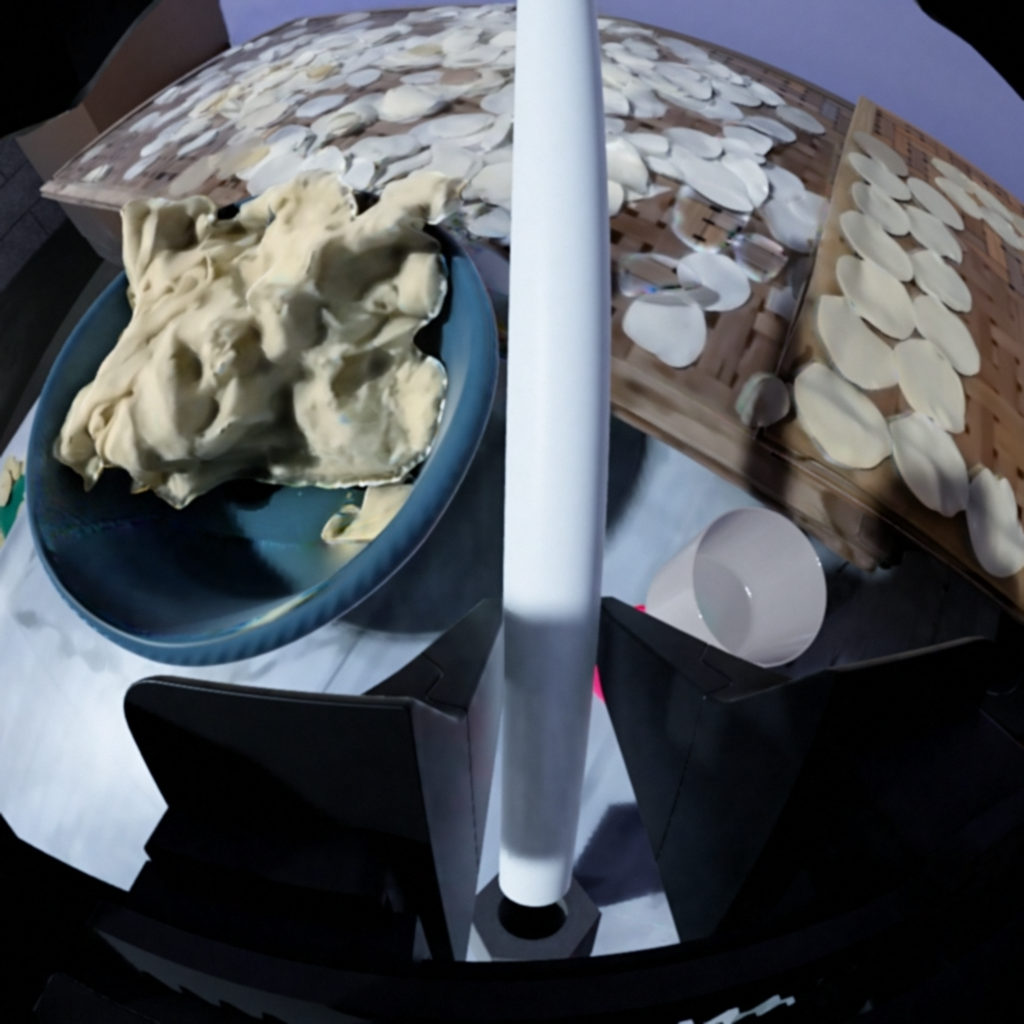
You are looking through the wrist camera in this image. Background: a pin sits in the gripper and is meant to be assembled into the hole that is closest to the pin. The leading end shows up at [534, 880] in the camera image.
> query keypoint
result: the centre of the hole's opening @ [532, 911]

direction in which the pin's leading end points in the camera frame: [-0.02, 0.99, 0.15]
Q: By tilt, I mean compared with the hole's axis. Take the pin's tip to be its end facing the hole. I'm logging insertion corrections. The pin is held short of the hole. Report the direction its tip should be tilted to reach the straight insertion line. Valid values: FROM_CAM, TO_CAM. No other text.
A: FROM_CAM
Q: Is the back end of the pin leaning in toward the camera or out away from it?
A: away
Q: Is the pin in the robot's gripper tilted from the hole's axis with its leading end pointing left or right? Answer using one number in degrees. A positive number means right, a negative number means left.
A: -1
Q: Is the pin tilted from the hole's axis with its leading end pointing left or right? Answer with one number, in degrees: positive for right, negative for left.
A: -1
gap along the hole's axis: 29.4 mm
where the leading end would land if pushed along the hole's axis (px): [532, 926]
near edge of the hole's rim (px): [531, 939]
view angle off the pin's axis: 39°
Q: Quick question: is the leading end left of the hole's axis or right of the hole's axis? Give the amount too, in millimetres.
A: 0.3 mm right
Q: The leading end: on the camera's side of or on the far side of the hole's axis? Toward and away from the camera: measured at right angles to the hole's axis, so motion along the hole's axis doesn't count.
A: camera's side
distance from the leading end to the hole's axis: 6.0 mm
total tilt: 6°
